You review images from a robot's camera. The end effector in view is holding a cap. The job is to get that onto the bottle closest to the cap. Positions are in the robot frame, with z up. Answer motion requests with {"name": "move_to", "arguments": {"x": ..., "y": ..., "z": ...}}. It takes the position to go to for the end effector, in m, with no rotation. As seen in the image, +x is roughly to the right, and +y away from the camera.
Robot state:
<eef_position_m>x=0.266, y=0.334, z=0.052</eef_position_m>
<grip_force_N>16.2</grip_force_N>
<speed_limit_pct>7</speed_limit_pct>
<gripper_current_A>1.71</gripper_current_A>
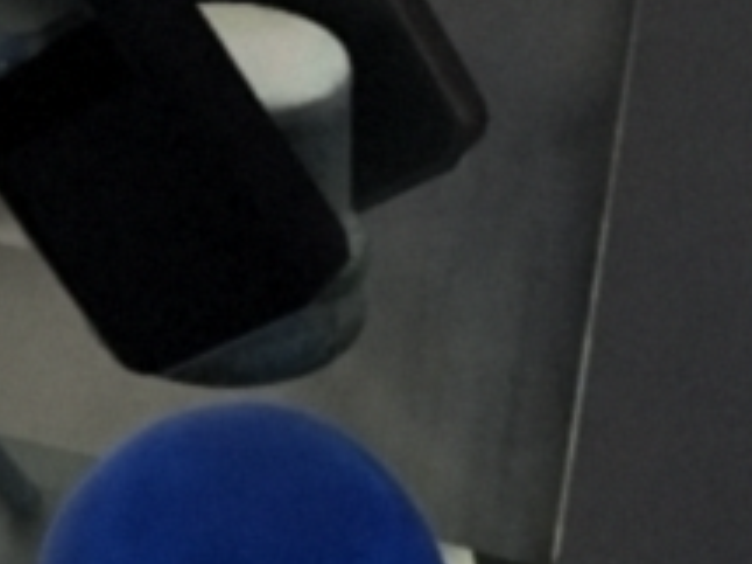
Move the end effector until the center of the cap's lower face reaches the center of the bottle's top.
{"name": "move_to", "arguments": {"x": 0.270, "y": 0.332, "z": 0.037}}
